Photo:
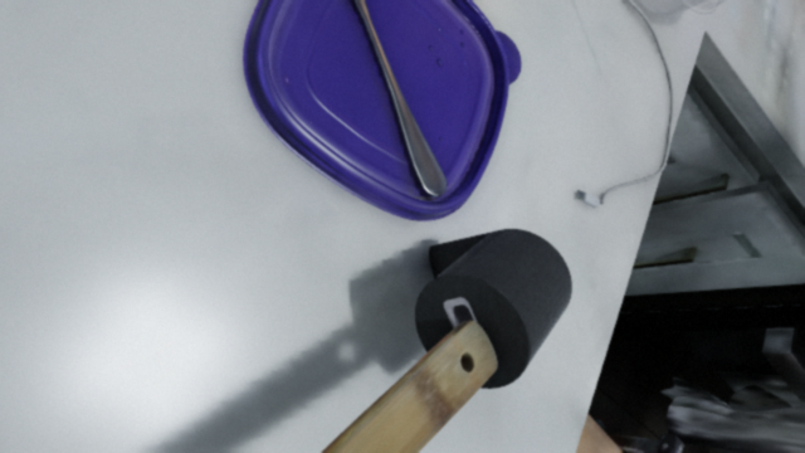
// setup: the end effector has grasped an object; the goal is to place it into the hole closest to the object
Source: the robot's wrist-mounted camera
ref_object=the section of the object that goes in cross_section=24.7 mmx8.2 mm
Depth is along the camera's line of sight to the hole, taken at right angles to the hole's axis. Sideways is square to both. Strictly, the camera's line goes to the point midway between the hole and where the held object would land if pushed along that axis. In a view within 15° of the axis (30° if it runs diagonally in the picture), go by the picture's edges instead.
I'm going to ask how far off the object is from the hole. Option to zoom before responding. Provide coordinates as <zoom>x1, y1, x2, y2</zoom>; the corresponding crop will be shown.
<zoom>370, 240, 580, 450</zoom>
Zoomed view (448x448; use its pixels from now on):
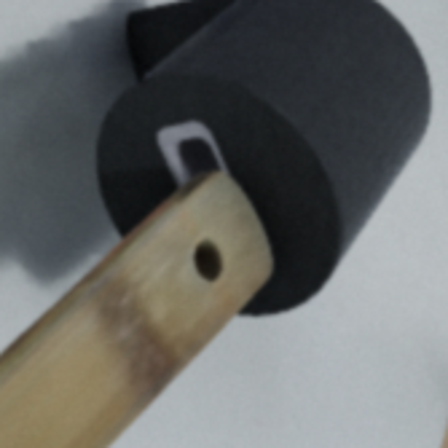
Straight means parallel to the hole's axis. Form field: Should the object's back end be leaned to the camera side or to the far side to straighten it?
The back end should be leaned 6° to the camera side.
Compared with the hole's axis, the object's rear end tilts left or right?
left
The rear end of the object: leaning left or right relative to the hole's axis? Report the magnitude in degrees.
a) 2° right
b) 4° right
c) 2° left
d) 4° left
d
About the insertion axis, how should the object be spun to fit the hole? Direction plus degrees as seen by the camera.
CW 5°
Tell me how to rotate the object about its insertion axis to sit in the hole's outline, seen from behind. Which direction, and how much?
Clockwise, 5 degrees
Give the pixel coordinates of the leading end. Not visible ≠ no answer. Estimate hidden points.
(244, 213)
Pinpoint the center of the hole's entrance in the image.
(211, 198)
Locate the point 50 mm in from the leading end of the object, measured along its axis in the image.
(97, 355)
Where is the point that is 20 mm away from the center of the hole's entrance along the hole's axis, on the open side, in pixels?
(166, 246)
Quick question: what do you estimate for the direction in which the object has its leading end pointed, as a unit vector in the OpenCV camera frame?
[0.62, -0.35, 0.70]
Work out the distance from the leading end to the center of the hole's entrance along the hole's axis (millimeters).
1 mm
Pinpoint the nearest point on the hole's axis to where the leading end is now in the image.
(209, 199)
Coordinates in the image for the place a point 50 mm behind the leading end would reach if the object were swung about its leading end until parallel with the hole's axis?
(122, 355)
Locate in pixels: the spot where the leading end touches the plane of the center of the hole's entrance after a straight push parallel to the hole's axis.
(245, 211)
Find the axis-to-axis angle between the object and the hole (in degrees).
7°
